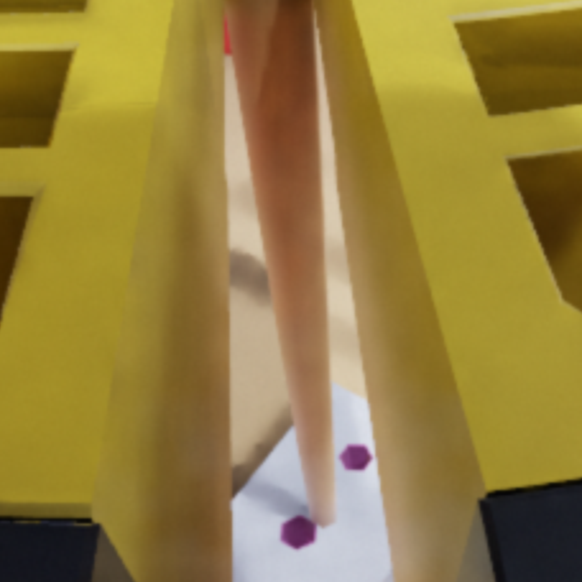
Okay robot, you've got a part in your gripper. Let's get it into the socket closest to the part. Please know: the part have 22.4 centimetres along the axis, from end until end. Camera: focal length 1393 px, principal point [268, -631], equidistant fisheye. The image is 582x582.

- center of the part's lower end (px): [323, 516]
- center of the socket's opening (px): [298, 532]
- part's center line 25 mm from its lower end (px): [320, 484]
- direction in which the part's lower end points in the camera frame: [0.05, 0.86, 0.50]
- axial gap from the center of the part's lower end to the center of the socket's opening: 7.5 mm
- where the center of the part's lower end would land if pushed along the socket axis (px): [326, 527]
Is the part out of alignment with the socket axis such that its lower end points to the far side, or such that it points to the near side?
far side
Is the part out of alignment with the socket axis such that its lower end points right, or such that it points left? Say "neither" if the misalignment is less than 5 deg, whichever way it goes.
neither
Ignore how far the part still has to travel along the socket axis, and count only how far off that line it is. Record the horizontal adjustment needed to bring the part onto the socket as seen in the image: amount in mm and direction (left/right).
4.9 mm left
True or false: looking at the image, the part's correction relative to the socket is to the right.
False
